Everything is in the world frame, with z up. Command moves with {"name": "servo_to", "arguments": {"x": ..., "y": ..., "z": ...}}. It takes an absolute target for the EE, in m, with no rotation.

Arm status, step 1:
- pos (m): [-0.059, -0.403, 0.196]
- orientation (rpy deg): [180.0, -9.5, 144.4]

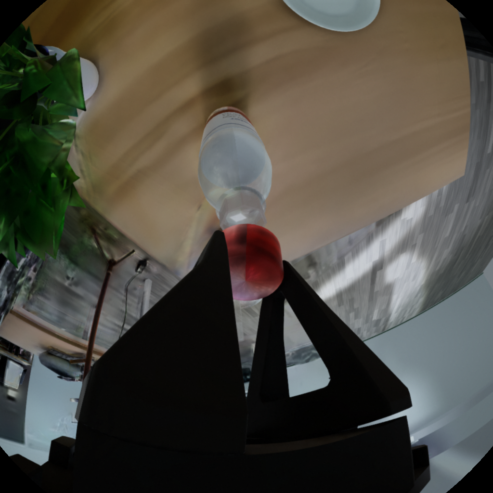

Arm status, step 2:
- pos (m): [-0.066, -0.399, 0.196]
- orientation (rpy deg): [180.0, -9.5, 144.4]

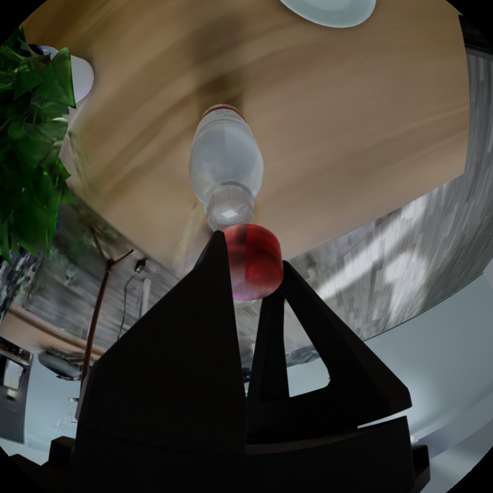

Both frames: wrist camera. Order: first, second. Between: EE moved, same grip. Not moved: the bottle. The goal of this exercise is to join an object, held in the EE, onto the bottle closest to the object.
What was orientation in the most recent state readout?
[180.0, -9.5, 144.4]
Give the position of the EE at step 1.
[-0.059, -0.403, 0.196]
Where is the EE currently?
[-0.066, -0.399, 0.196]
